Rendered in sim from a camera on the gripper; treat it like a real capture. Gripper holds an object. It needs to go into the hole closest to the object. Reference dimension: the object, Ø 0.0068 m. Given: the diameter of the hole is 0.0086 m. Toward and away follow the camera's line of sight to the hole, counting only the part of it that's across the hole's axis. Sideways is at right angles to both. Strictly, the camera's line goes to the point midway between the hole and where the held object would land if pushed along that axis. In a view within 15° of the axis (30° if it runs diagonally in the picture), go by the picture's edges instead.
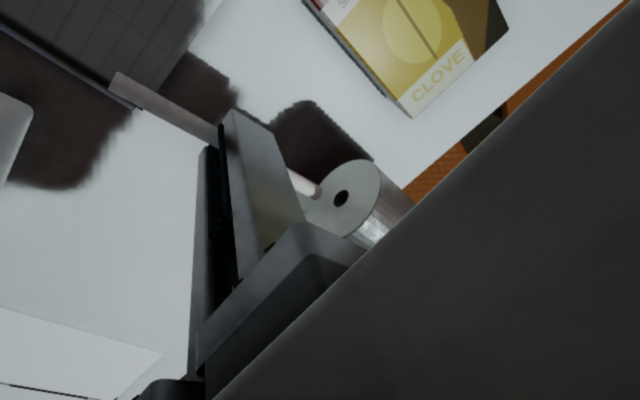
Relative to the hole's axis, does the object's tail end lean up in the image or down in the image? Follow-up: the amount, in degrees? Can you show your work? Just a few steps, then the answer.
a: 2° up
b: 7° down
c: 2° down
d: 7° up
Leading end at (318, 193)
50 mm back along its center line: (220, 140)
If it were straight, that would be at (229, 128)
The difference has a component of 15.0 px down in the image
At about 2.65 px/mm, that's 15.0 / 2.65 = 5.7 mm
Its tail end leans asin(5.7 / 50) = 7° that way, so its leading end points up in the image
Final answer: b
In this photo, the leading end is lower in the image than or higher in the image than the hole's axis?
lower
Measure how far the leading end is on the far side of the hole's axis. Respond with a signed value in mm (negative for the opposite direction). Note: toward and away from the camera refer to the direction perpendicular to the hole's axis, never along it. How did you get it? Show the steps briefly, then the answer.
Leading end at (318, 193), hole at (340, 198)
Gap along the axis ≈ 5.0 mm
Pushed straight in, it lands at (325, 199)
Its miss has a component of 12.0 px farther from the camera
Scale that way ≈ 1.3 px/mm
Offset = 12.0 / 1.3 = 9.2 mm
Final answer: 9.2
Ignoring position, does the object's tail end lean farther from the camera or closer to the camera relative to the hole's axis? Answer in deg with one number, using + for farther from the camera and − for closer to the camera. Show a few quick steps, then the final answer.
If it were straight, the object would be seen about 56° from end-on
It's seen about 57° from end-on
Its tail end leans 57 - 56 = 1° farther from the camera, so its leading end points closer to the camera
Final answer: 1
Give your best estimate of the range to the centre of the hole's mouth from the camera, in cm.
14.9 cm
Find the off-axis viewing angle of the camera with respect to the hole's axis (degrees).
52
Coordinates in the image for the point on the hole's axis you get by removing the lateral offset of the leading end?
(333, 192)
